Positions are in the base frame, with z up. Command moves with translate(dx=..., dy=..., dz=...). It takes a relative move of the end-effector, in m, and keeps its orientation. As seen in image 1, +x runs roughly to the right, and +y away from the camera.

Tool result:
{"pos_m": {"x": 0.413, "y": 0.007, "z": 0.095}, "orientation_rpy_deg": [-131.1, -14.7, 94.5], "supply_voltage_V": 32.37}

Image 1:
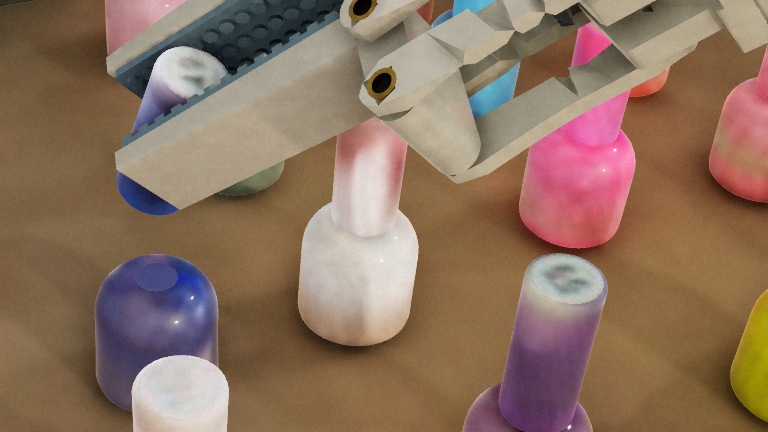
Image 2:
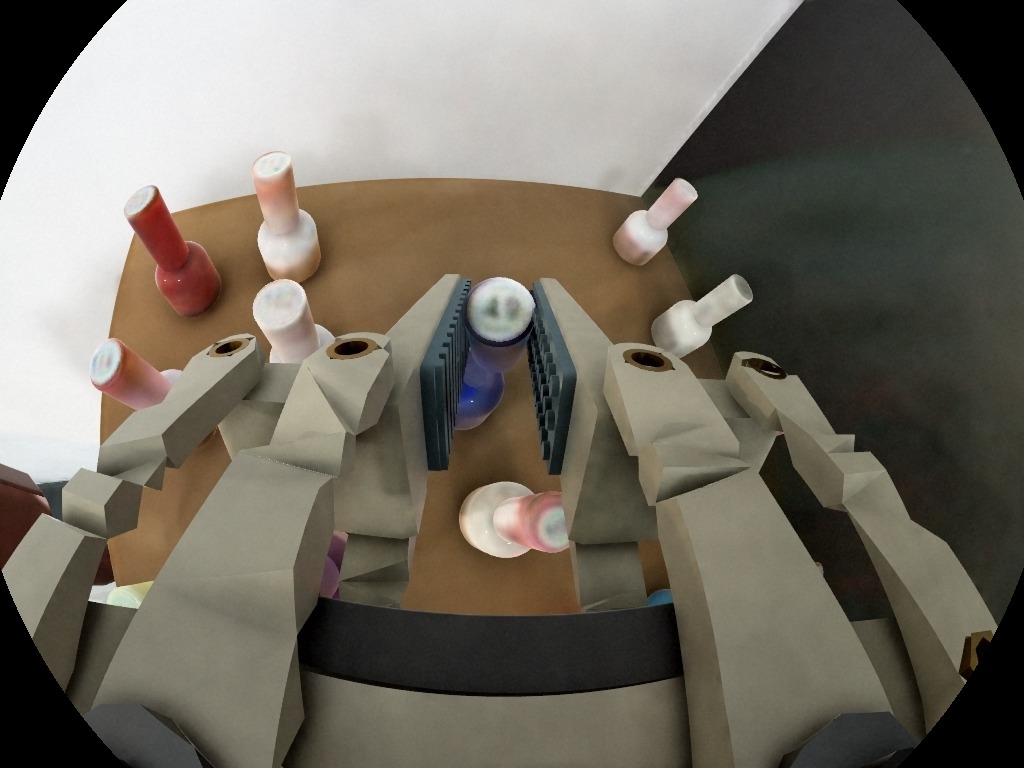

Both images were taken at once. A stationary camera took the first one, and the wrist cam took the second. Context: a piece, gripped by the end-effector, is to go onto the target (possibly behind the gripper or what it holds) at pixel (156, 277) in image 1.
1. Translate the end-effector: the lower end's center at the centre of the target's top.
translate(dx=0.001, dy=-0.002, dz=-0.025)
